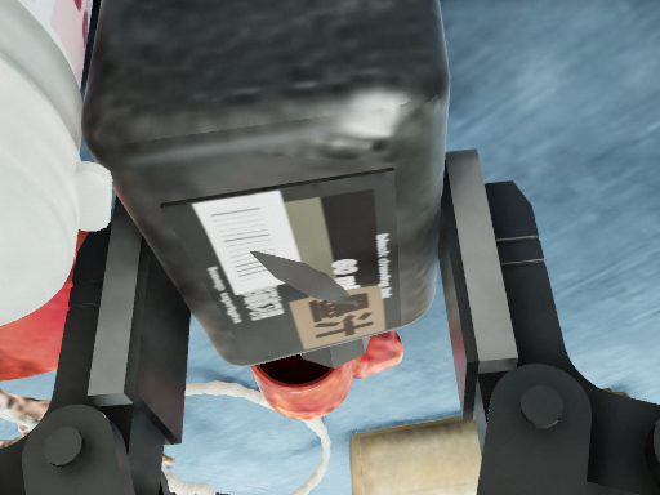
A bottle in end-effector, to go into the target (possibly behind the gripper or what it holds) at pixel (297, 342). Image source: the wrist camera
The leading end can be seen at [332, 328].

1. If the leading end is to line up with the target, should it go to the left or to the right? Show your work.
Leading end at [332, 328], target at [297, 342]
Gap along the axis ≈ 5.0 mm
Pushed straight in, it lands at [333, 336]
Its miss has a component of 36.6 px to the right
Scale that way ≈ 4.15 px/mm
Offset = 36.6 / 4.15 = 8.8 mm
So: left
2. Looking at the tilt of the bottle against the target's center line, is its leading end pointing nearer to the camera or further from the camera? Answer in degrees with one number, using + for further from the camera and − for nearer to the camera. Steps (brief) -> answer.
If it were straight, the bottle would be seen about 25° from end-on
It's seen about 22° from end-on
Its tail end leans 25 - 22 = 3° nearer to the camera, so its leading end points further from the camera
So: +3
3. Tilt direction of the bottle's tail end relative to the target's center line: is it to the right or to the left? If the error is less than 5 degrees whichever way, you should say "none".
none
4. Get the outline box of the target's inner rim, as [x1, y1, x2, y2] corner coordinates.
[254, 302, 341, 384]
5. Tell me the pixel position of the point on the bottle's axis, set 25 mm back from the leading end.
[321, 283]
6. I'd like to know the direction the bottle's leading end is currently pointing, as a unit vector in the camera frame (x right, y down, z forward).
[0.10, 0.46, 0.88]
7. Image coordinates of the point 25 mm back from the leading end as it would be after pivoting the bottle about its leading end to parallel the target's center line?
[323, 278]
